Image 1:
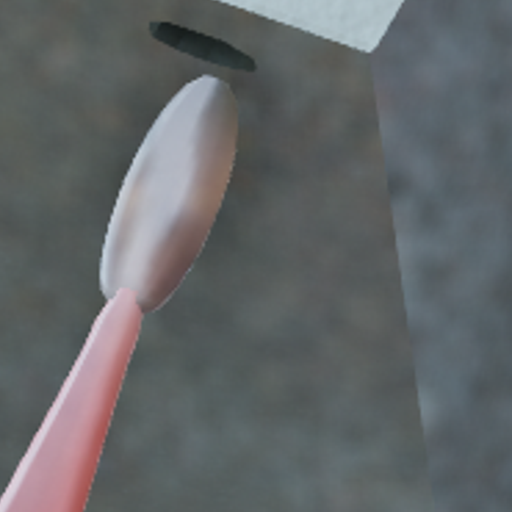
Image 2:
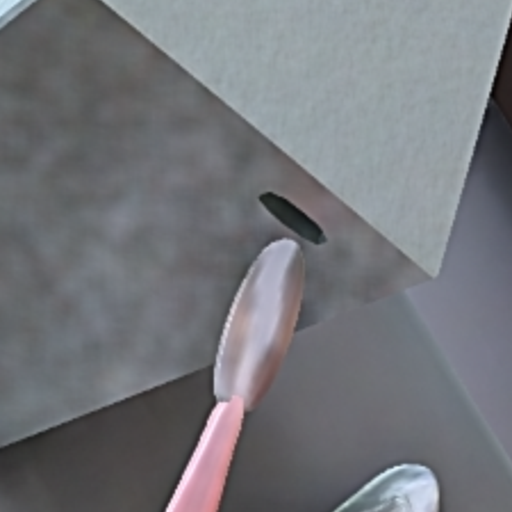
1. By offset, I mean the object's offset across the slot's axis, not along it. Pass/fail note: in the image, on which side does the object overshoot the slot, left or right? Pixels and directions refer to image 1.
Right
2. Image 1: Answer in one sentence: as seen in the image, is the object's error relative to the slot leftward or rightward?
Its error is rightward.
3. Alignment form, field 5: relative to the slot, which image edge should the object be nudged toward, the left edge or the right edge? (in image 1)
Left edge
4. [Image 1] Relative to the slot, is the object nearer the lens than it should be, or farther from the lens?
Farther
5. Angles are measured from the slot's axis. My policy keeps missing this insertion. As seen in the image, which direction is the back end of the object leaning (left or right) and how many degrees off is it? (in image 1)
Right, 8.3 degrees
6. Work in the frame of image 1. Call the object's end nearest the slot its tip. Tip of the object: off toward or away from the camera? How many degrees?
Toward, 6.6°
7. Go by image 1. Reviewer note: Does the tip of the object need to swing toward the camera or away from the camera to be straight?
The tip needs to swing 6.6° away from the camera.
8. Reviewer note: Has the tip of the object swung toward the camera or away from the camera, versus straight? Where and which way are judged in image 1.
The tip has swung 6.6° toward the camera.
